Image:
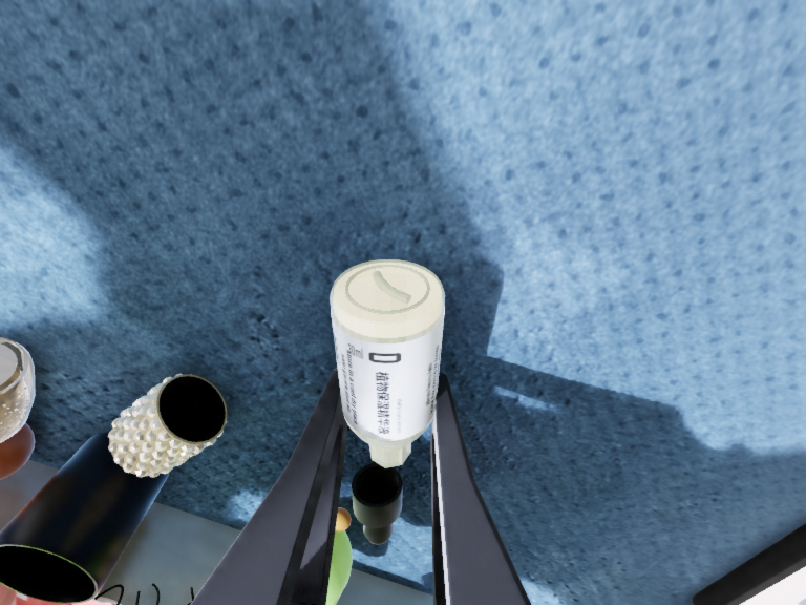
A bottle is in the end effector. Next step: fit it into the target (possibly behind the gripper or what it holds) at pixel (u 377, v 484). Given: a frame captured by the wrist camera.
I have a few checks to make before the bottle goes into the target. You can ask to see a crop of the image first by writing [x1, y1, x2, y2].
[280, 290, 540, 550]
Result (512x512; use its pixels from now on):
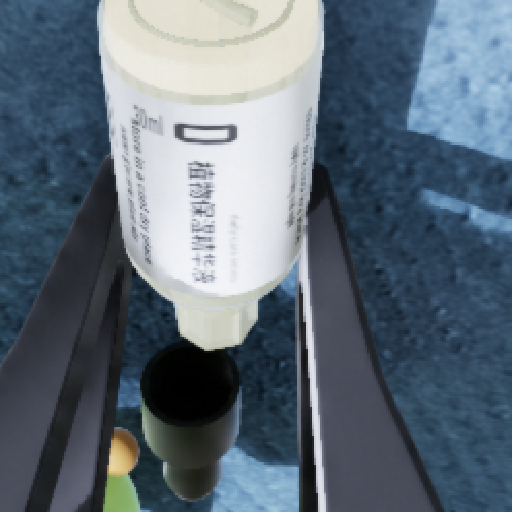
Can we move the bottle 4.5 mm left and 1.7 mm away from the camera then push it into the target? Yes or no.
No. Swing the bottle's tail end 7 deg away from the camera, pivoting on its leading end. Then make that move, and push it straight in.
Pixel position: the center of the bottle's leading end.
[215, 312]
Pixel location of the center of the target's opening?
[190, 381]
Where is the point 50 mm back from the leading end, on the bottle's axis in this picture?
[212, 86]
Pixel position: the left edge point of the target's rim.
[147, 383]
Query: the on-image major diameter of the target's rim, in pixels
86 px
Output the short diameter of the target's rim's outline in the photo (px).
75 px
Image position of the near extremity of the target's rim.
[190, 421]
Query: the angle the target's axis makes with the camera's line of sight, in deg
37 deg
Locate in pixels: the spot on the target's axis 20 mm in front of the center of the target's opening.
[188, 304]
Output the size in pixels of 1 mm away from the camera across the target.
4.9
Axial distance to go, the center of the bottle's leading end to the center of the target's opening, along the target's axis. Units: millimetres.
19.8 mm
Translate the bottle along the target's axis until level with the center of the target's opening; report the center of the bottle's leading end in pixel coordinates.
[215, 389]
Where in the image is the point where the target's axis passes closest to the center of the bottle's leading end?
[188, 305]
